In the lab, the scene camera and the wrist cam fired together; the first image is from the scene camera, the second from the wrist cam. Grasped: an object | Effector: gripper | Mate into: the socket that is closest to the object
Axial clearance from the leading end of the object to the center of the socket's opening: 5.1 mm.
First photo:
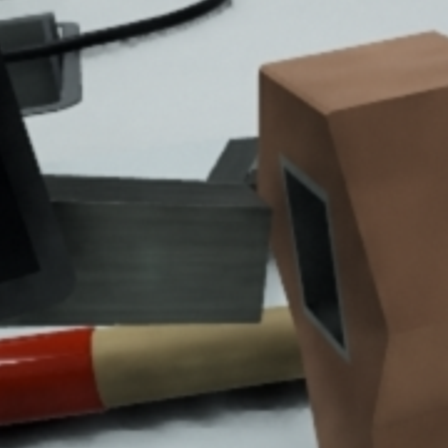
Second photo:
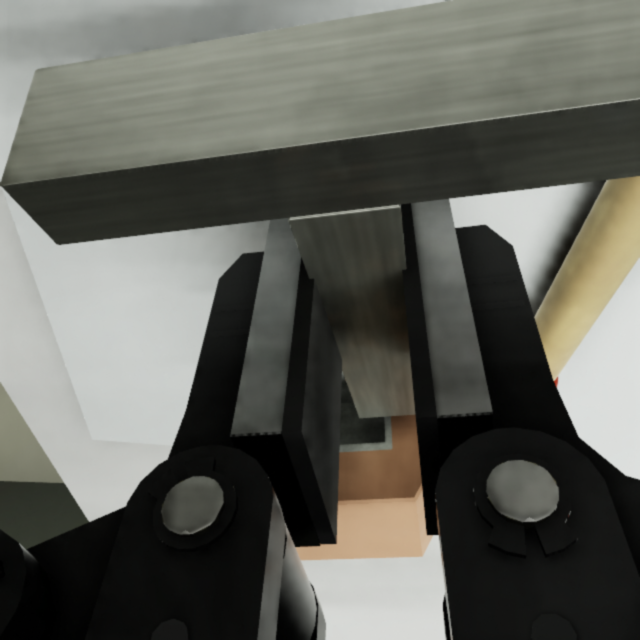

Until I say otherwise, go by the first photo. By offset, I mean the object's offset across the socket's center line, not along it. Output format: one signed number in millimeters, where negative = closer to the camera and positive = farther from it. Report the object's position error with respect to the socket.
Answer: 8
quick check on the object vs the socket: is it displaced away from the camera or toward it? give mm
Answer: away from the camera, 8 mm
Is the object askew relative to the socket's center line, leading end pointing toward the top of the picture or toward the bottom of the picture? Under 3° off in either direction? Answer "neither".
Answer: Down
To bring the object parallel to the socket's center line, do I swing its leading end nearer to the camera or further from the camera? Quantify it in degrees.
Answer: 6° nearer
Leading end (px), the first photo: (255, 252)
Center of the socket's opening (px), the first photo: (314, 258)
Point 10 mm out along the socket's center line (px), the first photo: (235, 278)
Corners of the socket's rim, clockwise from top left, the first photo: (283, 166), (325, 202), (345, 351), (305, 305)
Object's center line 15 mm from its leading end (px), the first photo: (136, 250)
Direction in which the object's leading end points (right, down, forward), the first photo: [0.90, -0.06, 0.43]
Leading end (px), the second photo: (386, 378)
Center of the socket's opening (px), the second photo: (345, 401)
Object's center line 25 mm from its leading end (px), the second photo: (374, 314)
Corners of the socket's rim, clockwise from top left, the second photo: (309, 366), (382, 360), (385, 442), (304, 446)
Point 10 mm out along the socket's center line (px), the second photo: (337, 369)
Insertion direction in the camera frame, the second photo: [0.17, 0.68, 0.71]
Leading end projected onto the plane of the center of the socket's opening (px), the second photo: (389, 394)
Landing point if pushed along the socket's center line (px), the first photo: (293, 242)
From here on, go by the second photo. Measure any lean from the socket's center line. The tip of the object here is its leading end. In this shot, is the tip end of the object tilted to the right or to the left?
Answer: It's tilted to the right.
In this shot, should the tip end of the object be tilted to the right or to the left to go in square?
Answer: It should be tilted to the left.
